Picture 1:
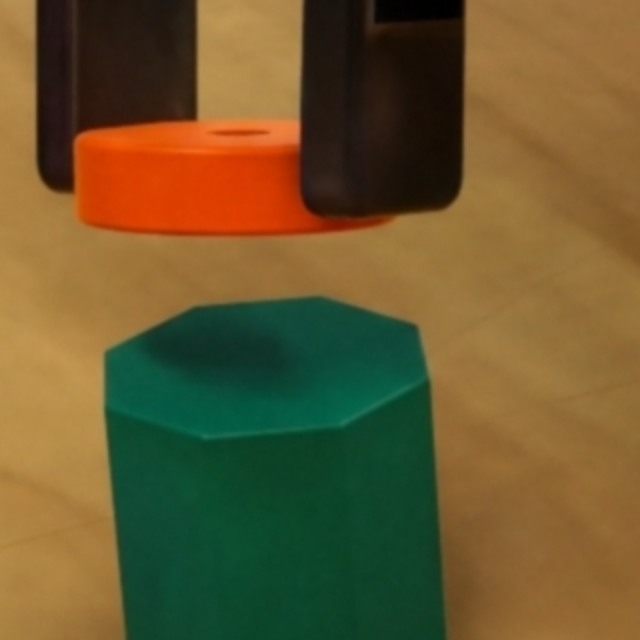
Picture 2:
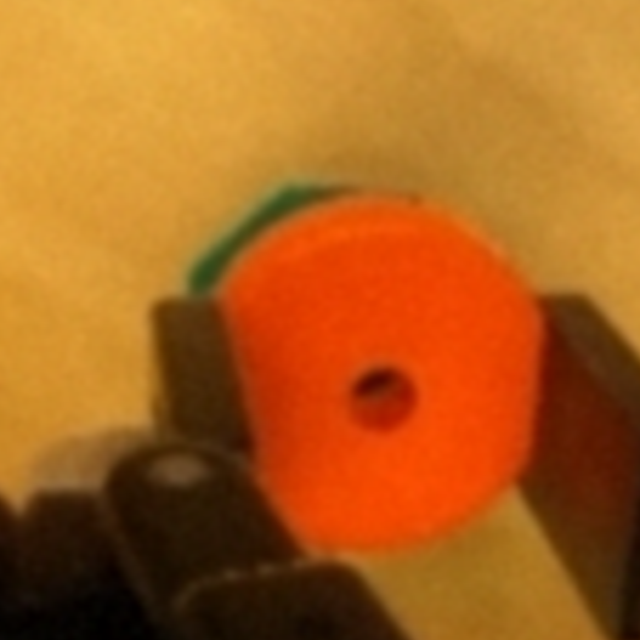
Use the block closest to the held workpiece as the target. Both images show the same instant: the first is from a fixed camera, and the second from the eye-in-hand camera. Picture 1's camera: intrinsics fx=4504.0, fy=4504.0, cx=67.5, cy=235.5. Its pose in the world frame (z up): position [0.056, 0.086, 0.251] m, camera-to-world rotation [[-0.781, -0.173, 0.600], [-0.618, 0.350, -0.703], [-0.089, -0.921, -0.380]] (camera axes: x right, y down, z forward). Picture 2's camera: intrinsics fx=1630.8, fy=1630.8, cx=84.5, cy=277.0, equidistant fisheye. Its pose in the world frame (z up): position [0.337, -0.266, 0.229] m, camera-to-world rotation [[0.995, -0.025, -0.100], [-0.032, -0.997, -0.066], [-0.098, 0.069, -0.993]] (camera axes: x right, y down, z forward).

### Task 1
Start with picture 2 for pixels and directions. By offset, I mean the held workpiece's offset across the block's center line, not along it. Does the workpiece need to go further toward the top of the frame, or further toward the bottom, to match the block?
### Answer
Further toward the bottom
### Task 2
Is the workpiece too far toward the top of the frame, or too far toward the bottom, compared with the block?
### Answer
Too far toward the top
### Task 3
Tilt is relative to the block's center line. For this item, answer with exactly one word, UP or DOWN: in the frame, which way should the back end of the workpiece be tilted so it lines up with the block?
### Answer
UP
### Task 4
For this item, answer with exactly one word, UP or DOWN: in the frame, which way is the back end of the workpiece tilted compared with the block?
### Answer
DOWN
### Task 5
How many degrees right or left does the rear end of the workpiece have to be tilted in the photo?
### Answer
7° left.
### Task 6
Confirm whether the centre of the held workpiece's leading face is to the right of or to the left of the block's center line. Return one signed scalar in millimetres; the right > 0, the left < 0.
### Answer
2
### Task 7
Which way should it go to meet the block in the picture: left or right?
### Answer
Left
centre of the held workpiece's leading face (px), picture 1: [237, 220]
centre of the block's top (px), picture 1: [264, 362]
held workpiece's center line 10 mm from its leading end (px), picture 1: [237, 133]
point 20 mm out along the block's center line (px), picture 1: [252, 202]
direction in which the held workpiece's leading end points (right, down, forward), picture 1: [0.01, 0.99, 0.11]
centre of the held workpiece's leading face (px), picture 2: [364, 360]
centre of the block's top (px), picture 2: [338, 347]
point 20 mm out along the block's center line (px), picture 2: [348, 368]
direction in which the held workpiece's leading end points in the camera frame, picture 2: [-0.03, -0.33, 0.94]
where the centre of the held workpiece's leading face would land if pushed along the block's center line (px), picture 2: [353, 342]
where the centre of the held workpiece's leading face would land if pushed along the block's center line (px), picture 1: [249, 361]
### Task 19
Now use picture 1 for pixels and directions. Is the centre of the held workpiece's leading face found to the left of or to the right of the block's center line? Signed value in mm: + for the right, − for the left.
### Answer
-2
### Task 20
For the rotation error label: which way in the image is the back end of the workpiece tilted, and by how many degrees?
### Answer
Right, 4°
